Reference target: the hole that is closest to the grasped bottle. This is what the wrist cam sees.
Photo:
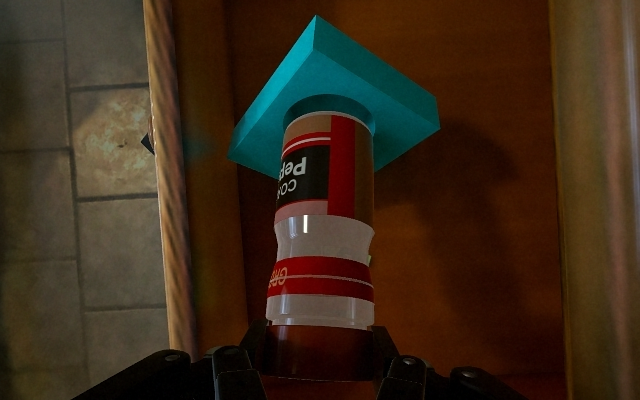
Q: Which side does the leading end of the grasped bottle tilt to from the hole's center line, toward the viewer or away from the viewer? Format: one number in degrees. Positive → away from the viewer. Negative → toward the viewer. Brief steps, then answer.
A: If it were straight, the grasped bottle would be seen about 49° from end-on
It's seen about 56° from end-on
Its tail end leans 56 - 49 = 7° away from the viewer, so its leading end points toward the viewer
Final answer: -7
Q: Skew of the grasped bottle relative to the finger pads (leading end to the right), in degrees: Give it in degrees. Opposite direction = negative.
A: 0
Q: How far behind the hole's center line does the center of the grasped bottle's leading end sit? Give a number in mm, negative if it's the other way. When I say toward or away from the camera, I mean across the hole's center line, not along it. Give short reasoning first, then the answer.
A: Leading end at (328, 136), hole at (328, 129)
Gap along the axis ≈ 8.2 mm
Pushed straight in, it lands at (329, 125)
Its miss has a component of 3.6 px toward the viewer
Scale that way ≈ 1.11 px/mm
Offset = 3.6 / 1.11 = 3.2 mm
Final answer: -3.2
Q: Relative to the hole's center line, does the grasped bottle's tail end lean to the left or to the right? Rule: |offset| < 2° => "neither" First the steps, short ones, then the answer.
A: Leading end at (328, 136)
50 mm back along its center line: (324, 212)
If it were straight, that would be at (324, 208)
The difference has a component of 0.8 px to the right
At about 1.86 px/mm, that's 0.8 / 1.86 = 0.4 mm
Its tail end leans asin(0.4 / 50) = 0° that way
Final answer: neither
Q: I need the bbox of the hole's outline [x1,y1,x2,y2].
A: [282, 94, 375, 157]
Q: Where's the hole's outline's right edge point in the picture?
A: (374, 132)
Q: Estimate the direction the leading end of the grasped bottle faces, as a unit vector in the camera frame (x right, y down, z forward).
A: [0.05, -0.91, 0.41]
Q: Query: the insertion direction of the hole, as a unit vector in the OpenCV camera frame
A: [0.06, -0.86, 0.51]
